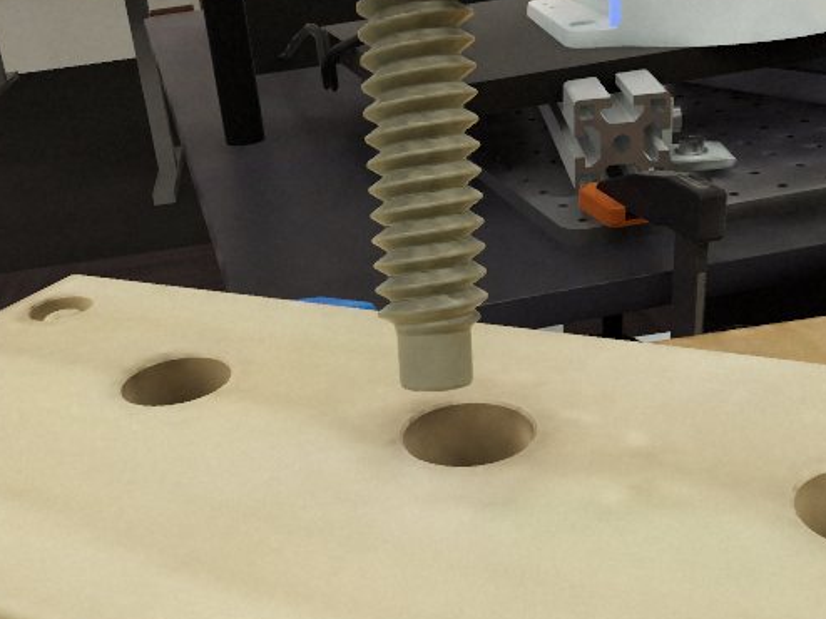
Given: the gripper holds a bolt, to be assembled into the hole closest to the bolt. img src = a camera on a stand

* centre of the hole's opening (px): [467, 431]
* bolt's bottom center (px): [436, 386]
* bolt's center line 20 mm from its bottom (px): [424, 183]
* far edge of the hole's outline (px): [464, 400]
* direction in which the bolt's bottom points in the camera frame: [0.07, 0.98, 0.17]
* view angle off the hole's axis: 61°
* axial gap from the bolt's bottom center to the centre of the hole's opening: 8 mm
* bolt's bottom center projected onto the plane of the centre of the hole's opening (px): [442, 451]

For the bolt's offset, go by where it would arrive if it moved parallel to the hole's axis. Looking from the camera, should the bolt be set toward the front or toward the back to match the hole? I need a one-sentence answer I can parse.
It should be set toward the back.

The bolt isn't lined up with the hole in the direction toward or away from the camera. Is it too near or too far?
Too near

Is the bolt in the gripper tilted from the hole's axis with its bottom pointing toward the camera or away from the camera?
toward

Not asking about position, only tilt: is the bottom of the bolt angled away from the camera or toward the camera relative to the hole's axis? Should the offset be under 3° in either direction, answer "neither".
toward

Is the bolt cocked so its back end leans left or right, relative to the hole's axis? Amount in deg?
right, 1°
